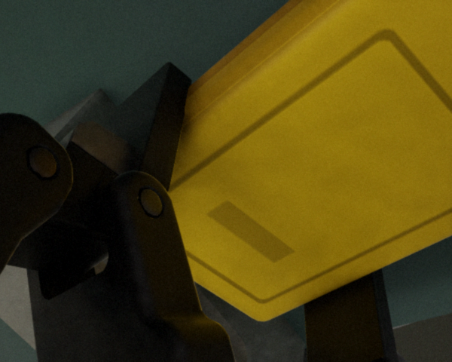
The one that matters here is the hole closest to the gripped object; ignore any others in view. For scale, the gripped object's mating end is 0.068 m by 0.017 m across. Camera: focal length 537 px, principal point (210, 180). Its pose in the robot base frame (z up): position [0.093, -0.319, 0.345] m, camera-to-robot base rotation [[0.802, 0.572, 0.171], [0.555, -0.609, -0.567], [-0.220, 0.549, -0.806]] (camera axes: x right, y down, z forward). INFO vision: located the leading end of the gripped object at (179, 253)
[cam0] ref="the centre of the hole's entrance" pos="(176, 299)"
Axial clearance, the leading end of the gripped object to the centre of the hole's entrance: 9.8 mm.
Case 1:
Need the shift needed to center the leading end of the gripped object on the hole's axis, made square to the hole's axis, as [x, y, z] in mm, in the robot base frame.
[11.6, -4.1, 2.6]
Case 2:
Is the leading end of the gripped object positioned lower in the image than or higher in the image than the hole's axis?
higher
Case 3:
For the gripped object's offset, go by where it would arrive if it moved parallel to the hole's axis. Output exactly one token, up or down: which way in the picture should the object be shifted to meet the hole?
down
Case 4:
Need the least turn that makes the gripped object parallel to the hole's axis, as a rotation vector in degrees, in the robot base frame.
[0, 0, -9]
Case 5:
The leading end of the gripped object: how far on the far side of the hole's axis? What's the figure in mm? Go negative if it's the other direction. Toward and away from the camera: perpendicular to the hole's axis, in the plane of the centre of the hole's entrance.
-4.5
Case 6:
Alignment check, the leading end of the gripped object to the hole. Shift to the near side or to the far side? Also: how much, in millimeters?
4.5 mm to the far side
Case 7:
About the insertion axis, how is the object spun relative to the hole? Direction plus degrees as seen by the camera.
CCW 12°
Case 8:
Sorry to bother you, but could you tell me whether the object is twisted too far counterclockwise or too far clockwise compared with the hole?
Counterclockwise
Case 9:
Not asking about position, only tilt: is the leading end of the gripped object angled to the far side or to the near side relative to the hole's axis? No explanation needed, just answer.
far side
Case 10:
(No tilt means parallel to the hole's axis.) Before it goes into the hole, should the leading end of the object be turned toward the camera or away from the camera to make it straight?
toward
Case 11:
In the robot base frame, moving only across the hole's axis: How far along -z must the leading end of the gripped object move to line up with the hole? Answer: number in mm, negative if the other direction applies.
-2.6
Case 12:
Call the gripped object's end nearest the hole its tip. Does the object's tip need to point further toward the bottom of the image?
No
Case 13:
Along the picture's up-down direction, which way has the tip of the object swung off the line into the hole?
Downward
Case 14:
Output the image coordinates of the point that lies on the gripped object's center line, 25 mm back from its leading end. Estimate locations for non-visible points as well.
(244, 213)
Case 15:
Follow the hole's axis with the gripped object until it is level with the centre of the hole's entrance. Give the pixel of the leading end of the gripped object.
(153, 264)
